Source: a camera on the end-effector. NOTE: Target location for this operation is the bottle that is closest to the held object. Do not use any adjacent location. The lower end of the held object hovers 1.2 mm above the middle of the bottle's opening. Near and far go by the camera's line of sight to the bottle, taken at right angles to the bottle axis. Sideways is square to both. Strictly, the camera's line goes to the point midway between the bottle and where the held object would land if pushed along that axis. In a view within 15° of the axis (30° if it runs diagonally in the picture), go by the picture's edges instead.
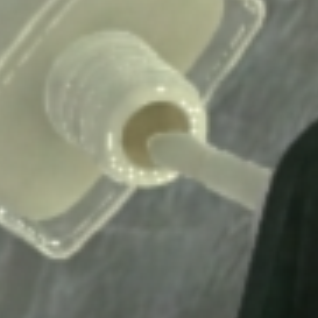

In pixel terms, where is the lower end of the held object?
(157, 142)
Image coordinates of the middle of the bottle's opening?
(156, 135)
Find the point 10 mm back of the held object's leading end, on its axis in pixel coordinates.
(215, 168)
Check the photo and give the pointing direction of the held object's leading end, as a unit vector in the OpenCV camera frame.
[-0.60, -0.27, 0.75]
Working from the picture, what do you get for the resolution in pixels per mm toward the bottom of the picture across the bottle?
10.5
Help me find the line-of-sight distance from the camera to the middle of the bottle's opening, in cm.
17.1 cm
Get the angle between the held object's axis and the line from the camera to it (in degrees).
35
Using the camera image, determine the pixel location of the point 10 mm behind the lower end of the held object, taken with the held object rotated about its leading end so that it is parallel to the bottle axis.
(201, 178)
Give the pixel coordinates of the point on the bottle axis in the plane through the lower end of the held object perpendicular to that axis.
(161, 140)
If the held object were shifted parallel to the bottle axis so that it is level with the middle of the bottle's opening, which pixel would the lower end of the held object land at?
(152, 138)
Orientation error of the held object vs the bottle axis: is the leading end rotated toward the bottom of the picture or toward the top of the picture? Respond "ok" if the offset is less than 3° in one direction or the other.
Down
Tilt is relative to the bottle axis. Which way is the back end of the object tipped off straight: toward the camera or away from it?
The back end is tipped away from the camera.
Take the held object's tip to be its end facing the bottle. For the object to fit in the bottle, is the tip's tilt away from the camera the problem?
No
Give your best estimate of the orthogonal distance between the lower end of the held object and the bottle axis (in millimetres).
0.4
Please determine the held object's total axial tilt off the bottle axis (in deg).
9
